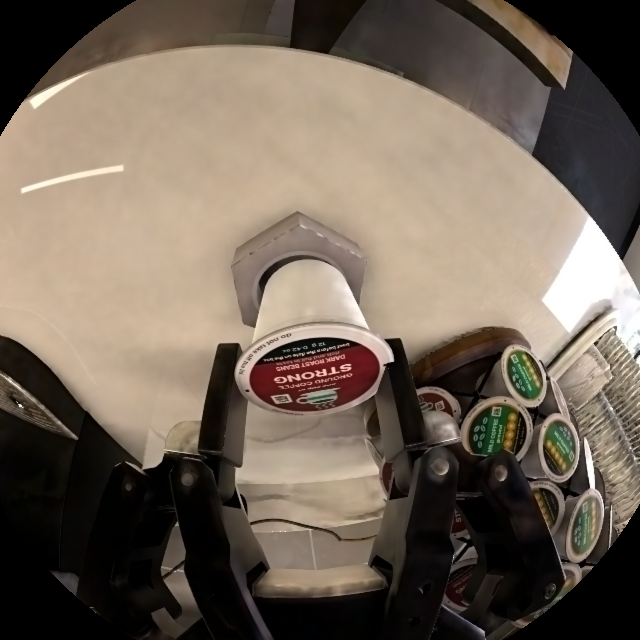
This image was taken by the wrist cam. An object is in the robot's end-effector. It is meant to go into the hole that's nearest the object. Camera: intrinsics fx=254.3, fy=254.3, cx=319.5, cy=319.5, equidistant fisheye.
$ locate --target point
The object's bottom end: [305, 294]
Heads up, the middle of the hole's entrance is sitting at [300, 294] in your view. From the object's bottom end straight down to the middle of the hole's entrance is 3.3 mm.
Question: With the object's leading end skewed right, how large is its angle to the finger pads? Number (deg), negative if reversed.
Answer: -3

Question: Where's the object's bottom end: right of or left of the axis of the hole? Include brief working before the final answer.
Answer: Leading end at [305, 294], hole at [300, 294]
Gap along the axis ≈ 3.3 mm
Pushed straight in, it lands at [305, 289]
Its miss has a component of 5.6 px right
Scale that way ≈ 2.25 px/mm
Offset = 5.6 / 2.25 = 2.5 mm
Answer: right

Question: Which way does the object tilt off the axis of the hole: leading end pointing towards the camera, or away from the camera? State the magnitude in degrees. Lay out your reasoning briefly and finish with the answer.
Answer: If it were straight, the object would be seen about 37° from end-on
It's seen about 38° from end-on
Its tail end leans 38 - 37 = 1° away from the camera, so its leading end points towards the camera
Answer: towards, 1°

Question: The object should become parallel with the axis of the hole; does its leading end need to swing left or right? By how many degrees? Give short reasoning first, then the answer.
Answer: Leading end at [305, 294]
30 mm back along its center line: [312, 347]
If it were straight, that would be at [313, 346]
The difference has a component of 1.8 px left
At about 2.88 px/mm, that's 1.8 / 2.88 = 0.6 mm
Its tail end leans asin(0.6 / 30) = 1° that way, so its leading end points right
Answer: left, 1°

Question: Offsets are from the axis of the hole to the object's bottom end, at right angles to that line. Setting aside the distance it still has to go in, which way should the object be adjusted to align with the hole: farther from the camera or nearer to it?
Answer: Farther
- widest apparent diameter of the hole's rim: 87 px
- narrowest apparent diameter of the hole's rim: 70 px
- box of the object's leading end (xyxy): [264, 257, 346, 324]
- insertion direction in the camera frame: [-0.13, -0.67, 0.73]
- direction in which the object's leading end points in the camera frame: [-0.11, -0.68, 0.72]
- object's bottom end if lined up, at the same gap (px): [300, 298]
